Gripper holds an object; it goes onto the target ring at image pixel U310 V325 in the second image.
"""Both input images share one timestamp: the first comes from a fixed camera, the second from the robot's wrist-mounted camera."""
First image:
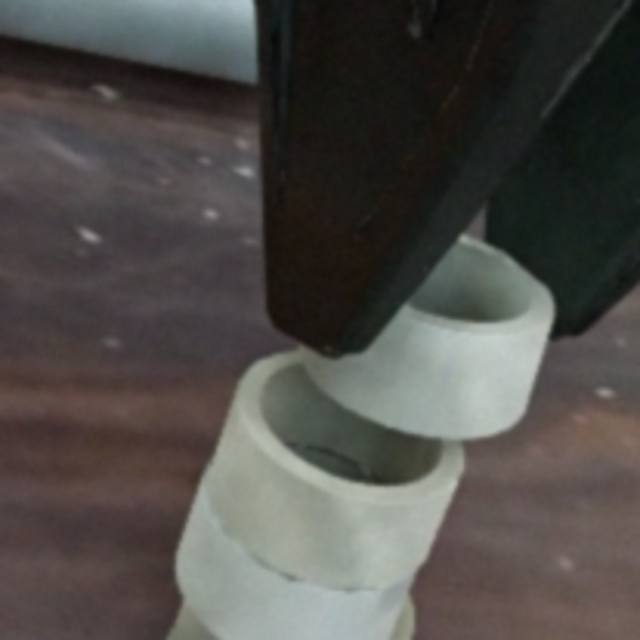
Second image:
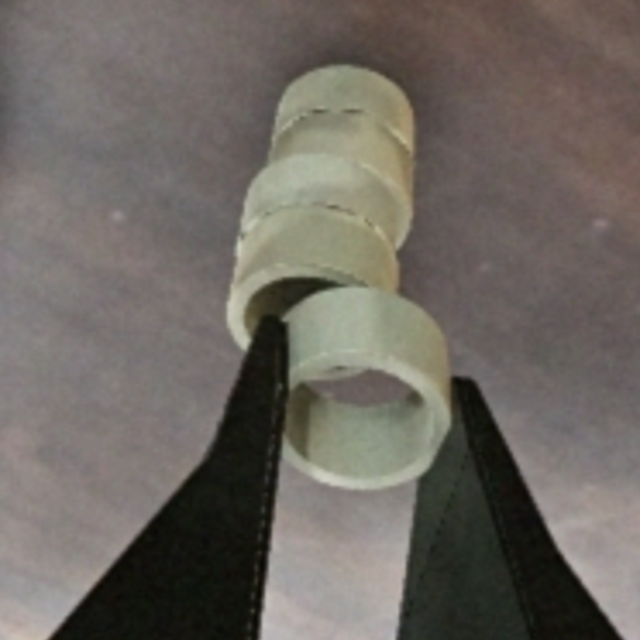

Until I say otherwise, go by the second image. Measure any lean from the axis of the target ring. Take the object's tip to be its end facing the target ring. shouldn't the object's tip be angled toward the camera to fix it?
yes
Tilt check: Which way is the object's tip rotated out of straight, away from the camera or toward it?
The tip is rotated 6.0° away from the camera.
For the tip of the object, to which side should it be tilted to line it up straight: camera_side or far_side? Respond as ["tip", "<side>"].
["tip", "camera_side"]
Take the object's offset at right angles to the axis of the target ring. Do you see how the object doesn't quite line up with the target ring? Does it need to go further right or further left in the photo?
It needs to go further left.
